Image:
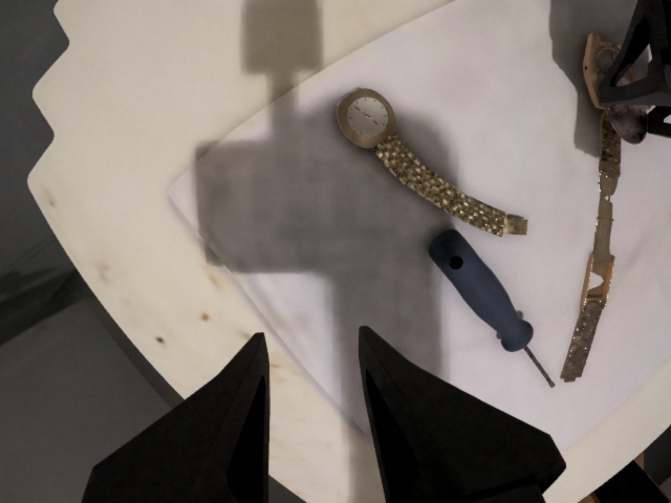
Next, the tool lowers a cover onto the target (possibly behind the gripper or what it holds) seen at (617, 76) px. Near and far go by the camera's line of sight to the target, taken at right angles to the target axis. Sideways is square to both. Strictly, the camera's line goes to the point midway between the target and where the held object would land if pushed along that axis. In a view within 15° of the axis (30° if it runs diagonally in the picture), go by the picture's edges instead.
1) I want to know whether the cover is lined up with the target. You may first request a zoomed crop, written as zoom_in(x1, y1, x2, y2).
zoom_in(441, 0, 671, 230)
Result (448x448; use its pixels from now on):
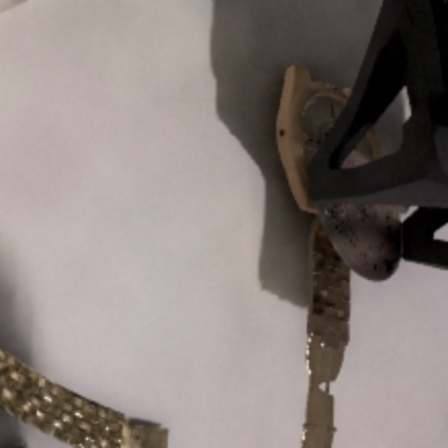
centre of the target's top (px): (343, 148)
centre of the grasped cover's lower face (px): (359, 212)
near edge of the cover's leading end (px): (321, 222)
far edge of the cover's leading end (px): (392, 203)
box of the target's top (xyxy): [297, 85, 384, 213]
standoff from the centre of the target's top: 9.9 mm
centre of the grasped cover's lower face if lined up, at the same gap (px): (360, 143)
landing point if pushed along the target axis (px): (342, 215)
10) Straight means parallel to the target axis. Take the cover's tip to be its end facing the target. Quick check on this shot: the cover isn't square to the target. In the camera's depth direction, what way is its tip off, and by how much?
Toward the camera, 6°
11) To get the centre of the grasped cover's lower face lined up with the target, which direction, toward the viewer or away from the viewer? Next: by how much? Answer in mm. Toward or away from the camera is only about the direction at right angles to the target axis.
13.7 mm away
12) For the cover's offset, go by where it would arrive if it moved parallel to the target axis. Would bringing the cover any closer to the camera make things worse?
Yes
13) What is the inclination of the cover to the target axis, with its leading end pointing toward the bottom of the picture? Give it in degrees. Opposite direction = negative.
+7
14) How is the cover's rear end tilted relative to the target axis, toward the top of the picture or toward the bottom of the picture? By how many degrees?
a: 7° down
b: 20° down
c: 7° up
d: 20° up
c
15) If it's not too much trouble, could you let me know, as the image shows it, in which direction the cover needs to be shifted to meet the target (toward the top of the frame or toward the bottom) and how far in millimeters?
Toward the top of the frame, 24.5 mm
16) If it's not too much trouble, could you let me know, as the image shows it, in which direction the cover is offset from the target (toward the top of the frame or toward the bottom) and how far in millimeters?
Toward the bottom of the frame, 24.5 mm
